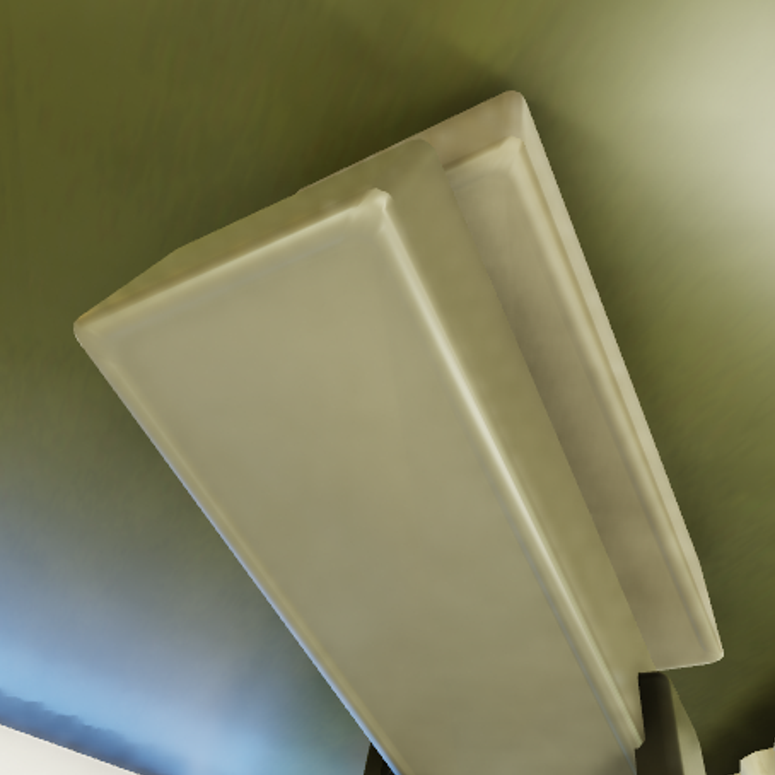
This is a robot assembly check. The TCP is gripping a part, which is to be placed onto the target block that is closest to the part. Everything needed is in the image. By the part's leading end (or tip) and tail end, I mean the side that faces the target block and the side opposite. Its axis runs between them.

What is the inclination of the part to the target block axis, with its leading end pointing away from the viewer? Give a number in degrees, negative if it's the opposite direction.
6
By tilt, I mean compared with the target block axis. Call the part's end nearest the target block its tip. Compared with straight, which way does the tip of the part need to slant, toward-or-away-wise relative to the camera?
Toward the camera
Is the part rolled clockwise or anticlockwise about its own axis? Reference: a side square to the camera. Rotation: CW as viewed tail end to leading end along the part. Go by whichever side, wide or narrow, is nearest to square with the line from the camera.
anticlockwise
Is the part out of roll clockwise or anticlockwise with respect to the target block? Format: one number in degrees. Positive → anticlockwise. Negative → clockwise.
0
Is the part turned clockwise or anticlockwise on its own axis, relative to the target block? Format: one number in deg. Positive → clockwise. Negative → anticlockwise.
0
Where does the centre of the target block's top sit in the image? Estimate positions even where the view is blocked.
(528, 497)
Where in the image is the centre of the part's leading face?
(459, 519)
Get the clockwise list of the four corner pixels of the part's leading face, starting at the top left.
(169, 251), (429, 130), (679, 722), (476, 741)
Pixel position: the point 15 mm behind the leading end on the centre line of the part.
(448, 580)
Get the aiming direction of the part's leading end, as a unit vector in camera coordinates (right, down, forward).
[0.19, -0.51, 0.84]
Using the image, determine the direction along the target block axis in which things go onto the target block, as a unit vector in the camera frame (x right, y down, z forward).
[0.12, -0.59, 0.80]
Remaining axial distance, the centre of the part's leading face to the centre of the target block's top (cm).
0.75 cm
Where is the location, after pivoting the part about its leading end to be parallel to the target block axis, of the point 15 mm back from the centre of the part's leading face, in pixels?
(453, 586)
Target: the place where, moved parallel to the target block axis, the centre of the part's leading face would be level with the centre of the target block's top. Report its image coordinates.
(462, 490)
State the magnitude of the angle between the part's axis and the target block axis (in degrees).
7
